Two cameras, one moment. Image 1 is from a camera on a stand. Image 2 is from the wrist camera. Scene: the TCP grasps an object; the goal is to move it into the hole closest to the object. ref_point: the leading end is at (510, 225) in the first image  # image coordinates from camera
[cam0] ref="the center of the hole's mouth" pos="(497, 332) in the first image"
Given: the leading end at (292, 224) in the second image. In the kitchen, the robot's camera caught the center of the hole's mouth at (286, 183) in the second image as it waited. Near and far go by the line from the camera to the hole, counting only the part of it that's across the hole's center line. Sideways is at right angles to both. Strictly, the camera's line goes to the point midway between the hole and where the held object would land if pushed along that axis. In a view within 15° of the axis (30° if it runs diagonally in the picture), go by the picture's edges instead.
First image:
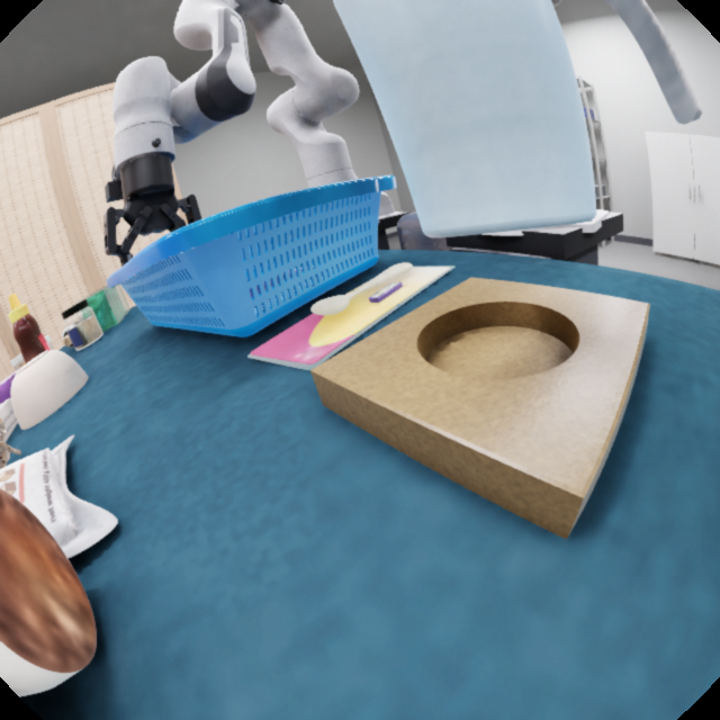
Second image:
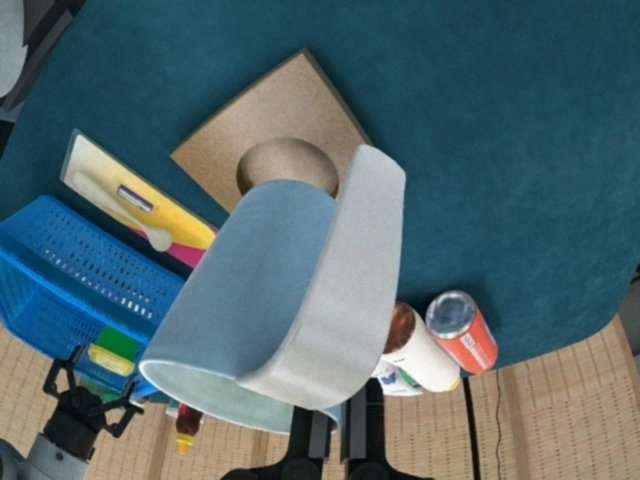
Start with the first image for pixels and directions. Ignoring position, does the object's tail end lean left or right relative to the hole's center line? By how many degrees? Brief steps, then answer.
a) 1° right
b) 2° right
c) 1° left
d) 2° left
Leading end at (510, 225)
50 mm back along its center line: (478, 93)
If it were straight, that would be at (483, 88)
The difference has a component of 5.1 px left
At about 2.83 px/mm, that's 5.1 / 2.83 = 1.8 mm
Its tail end leans asin(1.8 / 50) = 2° that way, so its leading end points right
Answer: d
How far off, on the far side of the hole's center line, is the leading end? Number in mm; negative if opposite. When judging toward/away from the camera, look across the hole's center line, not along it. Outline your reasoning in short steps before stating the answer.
The first image: leading end at (510, 225), hole at (497, 332)
The second image: leading end at (292, 224), hole at (286, 183)
Let g be the gap along the axis, d the offset away from the first image's camera, and s the offset to the right in the first image
s ≈ 8.7 mm
In the first image it looks 37.6 mm out along the axis: 0.9 g + 0.44 d - 0.01 s = 37.6
In the second image it looks 8.5 mm across the axis (right is positive): -0.97 d + 0.23 s = 8.5
Solving: g = 45.2 mm, d = -6.7 mm
Answer: -6.7
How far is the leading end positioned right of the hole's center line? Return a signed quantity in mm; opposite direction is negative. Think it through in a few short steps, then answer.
Leading end at (510, 225), hole at (497, 332)
Gap along the axis ≈ 45.4 mm
Pushed straight in, it lands at (518, 338)
Its miss has a component of 20.3 px right
Scale that way ≈ 2.35 px/mm
Offset = 20.3 / 2.35 = 8.6 mm
Answer: 8.6
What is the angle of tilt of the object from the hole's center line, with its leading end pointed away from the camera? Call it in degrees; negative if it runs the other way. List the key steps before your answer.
If it were straight, the object would be seen about 81° from end-on
It's seen about 87° from end-on
Its tail end leans 87 - 81 = 6° farther from the camera, so its leading end points closer to the camera
Answer: -6
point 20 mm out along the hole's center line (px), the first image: (494, 287)
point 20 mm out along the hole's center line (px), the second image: (282, 201)
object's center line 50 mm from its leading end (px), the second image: (269, 297)
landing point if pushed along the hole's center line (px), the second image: (301, 178)
